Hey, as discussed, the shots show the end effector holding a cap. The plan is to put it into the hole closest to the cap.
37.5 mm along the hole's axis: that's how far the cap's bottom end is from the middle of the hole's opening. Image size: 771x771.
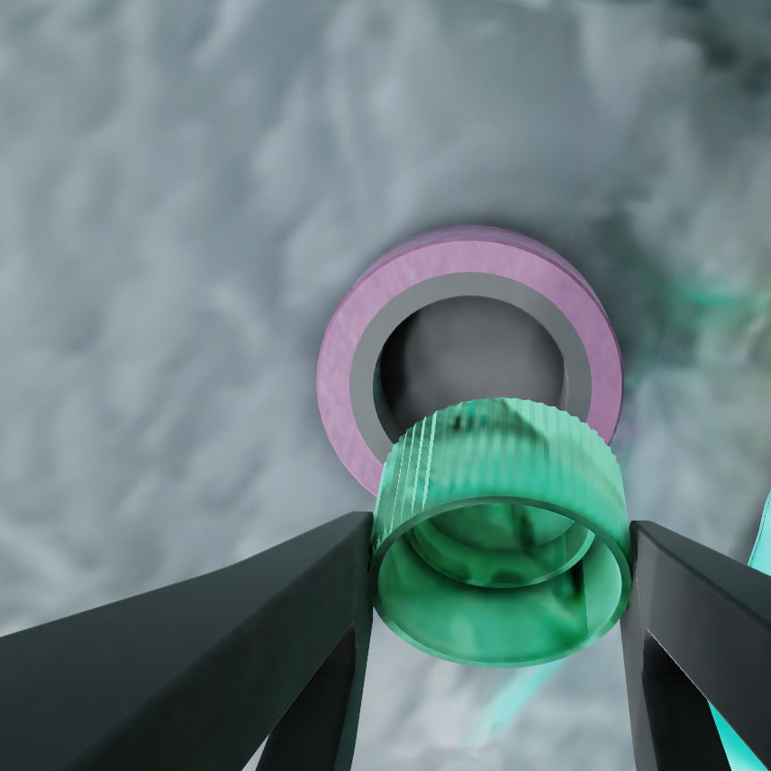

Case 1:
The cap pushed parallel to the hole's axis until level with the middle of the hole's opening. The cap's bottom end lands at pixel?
(500, 390)

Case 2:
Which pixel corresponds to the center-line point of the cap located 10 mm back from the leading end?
(500, 543)

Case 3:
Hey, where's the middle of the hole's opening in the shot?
(471, 390)

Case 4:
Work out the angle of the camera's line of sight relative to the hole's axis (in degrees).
20

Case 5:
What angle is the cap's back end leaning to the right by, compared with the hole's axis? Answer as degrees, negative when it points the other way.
-1

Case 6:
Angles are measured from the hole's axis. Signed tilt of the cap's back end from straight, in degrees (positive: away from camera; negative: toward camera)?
+19°

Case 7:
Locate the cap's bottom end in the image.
(501, 485)

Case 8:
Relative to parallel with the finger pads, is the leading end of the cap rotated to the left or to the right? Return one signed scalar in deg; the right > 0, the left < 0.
0

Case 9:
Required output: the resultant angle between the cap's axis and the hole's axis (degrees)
19

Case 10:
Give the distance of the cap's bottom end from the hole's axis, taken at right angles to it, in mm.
5.0
